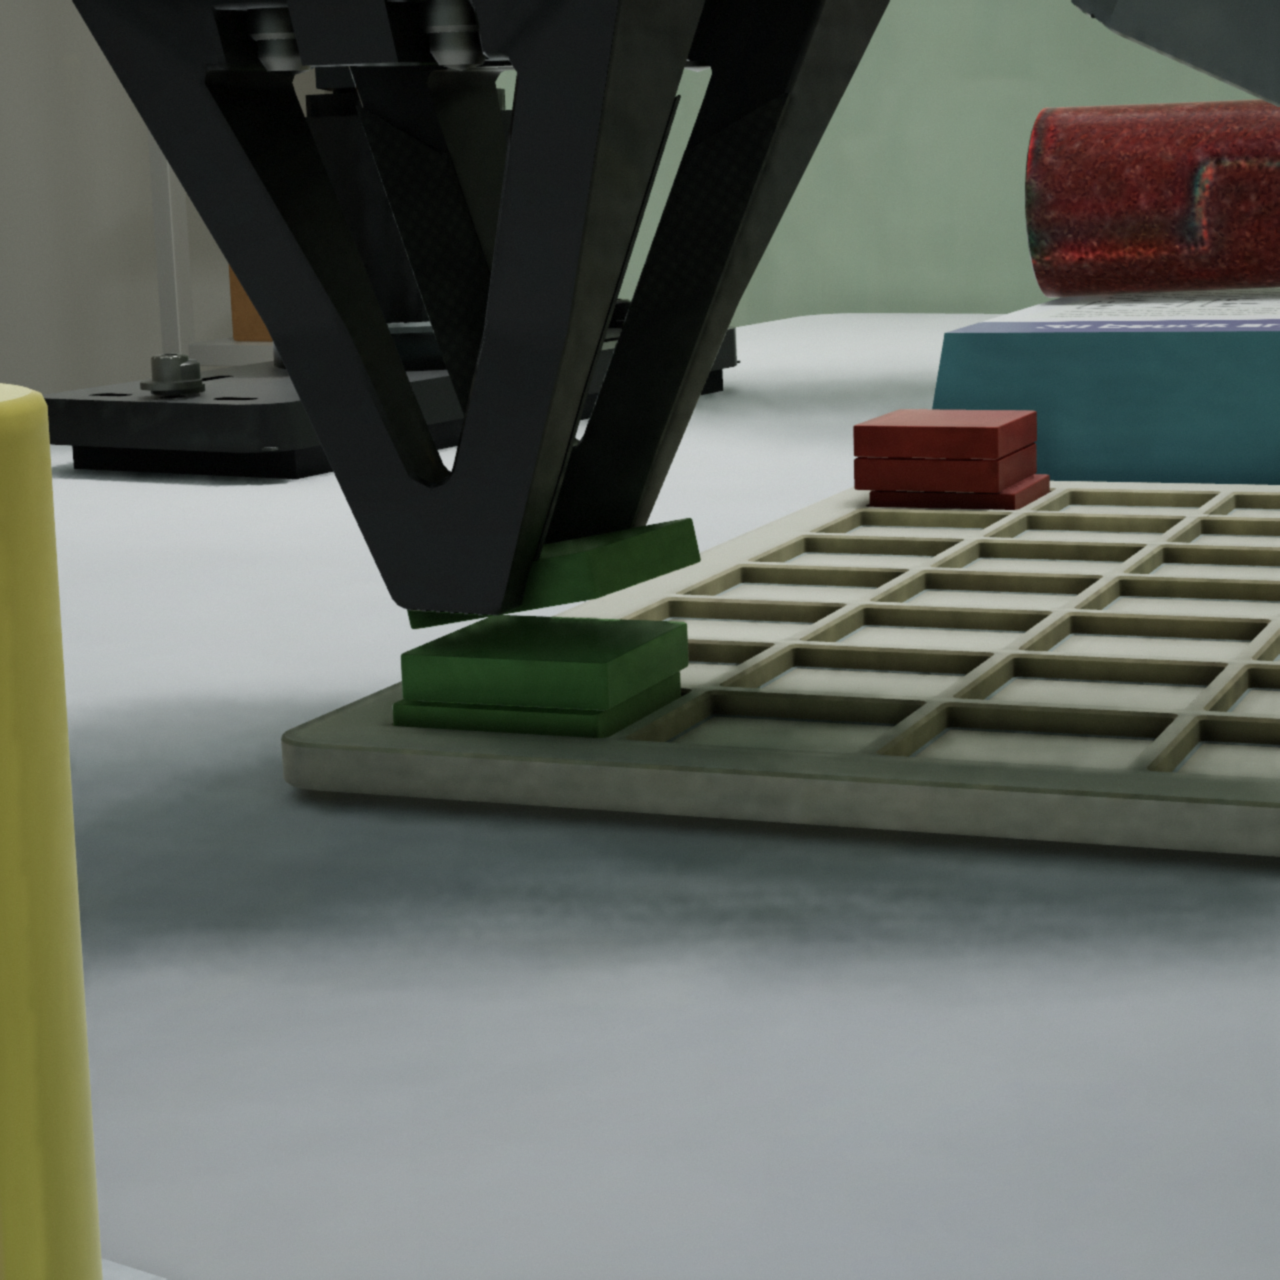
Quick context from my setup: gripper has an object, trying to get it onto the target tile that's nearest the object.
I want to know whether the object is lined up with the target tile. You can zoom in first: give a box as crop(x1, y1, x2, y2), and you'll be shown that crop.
crop(290, 420, 750, 880)
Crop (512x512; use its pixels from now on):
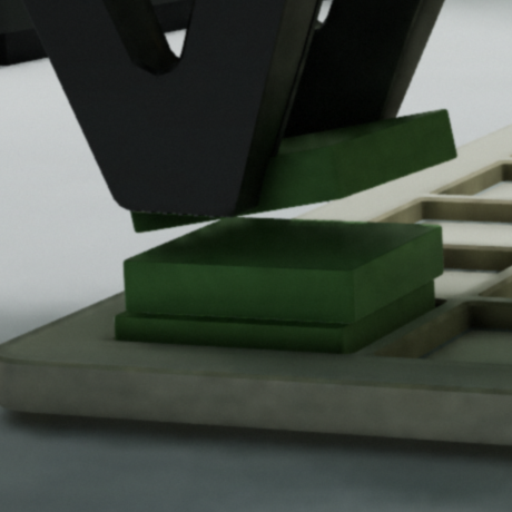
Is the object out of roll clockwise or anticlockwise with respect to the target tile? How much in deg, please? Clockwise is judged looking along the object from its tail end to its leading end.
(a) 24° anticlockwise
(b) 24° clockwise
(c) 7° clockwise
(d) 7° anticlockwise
c
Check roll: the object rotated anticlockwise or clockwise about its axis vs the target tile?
clockwise
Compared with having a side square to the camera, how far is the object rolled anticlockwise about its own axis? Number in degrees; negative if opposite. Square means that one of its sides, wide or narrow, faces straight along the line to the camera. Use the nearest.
-32
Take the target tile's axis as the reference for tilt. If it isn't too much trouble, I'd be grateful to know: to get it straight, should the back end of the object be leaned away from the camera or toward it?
Toward
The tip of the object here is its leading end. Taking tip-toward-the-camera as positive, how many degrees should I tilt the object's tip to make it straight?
-6 degrees
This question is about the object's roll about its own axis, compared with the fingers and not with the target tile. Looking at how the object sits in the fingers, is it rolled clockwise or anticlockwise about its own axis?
clockwise
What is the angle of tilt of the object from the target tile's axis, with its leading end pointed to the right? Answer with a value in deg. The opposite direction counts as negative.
10
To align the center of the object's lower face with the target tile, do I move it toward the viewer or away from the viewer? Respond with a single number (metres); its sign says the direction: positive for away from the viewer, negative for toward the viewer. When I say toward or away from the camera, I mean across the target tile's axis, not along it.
-0.0025
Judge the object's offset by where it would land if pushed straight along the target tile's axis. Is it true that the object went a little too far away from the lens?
Yes
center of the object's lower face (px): (298,195)
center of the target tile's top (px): (285,241)
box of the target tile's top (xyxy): [118, 215, 445, 270]
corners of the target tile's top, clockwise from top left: (118,260), (225,215), (445,223), (351,270)
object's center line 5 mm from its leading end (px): (288,148)
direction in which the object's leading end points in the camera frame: [0.21, 0.97, 0.09]
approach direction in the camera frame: [0.04, 0.98, 0.19]
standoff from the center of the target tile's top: 0.0043 m
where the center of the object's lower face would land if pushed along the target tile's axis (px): (300,236)
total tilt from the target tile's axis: 11°
